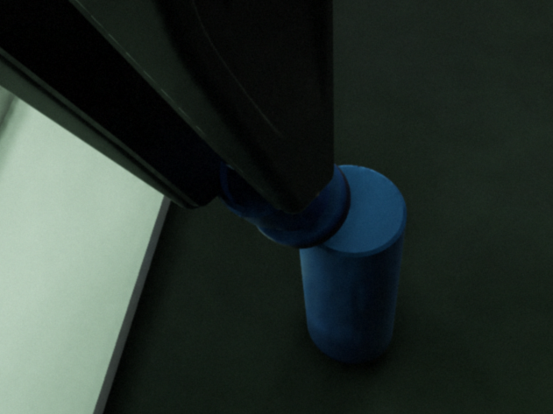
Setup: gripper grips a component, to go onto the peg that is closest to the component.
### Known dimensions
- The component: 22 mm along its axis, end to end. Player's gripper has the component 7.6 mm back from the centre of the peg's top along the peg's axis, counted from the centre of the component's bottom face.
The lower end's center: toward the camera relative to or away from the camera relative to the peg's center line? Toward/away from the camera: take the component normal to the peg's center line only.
toward
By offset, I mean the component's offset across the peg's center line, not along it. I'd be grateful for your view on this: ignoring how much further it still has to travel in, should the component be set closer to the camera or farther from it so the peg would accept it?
farther
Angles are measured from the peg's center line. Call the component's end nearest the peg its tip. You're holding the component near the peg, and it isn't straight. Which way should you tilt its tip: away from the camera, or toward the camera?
toward
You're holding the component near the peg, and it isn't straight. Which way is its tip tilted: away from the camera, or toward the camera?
away
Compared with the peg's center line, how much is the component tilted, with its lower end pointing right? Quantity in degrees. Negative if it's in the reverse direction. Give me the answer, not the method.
21
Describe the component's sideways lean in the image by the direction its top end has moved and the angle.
Left, 21°
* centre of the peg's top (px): (349, 207)
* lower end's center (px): (303, 201)
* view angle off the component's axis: 29°
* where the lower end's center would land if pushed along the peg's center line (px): (305, 225)
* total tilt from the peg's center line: 24°
